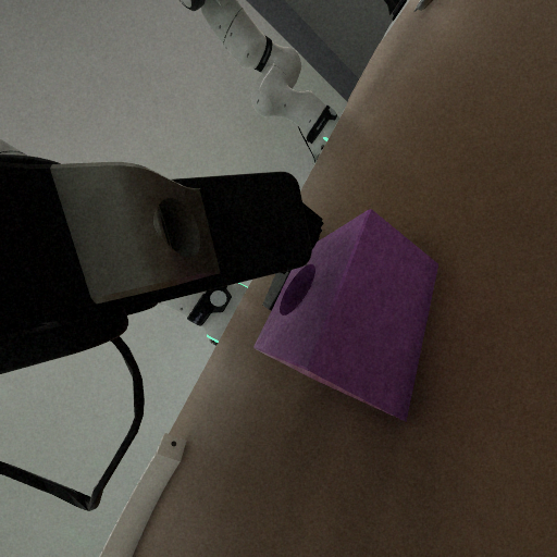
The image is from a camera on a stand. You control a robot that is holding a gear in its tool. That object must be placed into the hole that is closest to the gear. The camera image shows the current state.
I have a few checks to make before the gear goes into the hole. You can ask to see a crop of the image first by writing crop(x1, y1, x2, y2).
crop(210, 140, 460, 390)
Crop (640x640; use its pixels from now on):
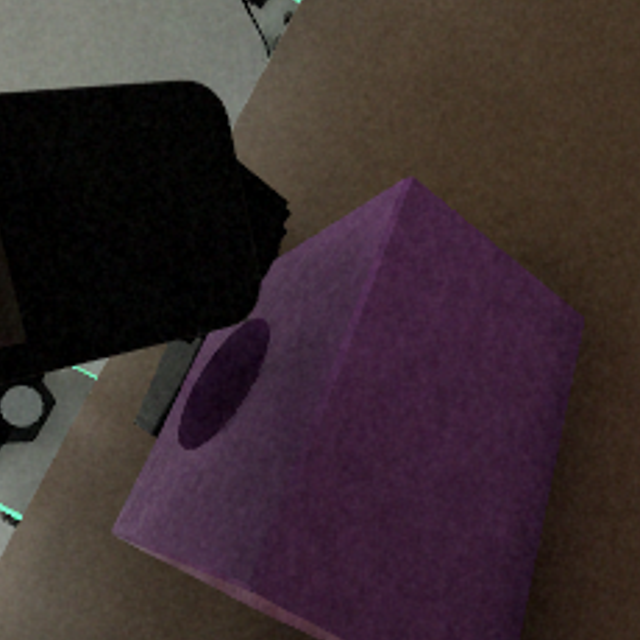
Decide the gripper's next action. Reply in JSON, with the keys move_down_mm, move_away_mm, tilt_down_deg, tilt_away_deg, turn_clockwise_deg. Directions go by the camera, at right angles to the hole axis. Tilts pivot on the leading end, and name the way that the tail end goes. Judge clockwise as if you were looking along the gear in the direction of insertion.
{"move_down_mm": 12.6, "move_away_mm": 12.2, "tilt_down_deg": 1, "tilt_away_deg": 5, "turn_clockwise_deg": 0}
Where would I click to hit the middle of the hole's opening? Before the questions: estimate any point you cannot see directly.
(221, 382)
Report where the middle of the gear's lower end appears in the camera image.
(235, 274)
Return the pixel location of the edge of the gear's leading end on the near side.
(267, 285)
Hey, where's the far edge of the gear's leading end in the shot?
(211, 266)
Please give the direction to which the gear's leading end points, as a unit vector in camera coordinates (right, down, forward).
[0.80, 0.51, 0.32]
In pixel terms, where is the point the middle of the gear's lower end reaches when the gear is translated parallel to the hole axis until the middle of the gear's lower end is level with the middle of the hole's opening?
(301, 320)
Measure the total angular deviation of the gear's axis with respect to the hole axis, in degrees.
4.9
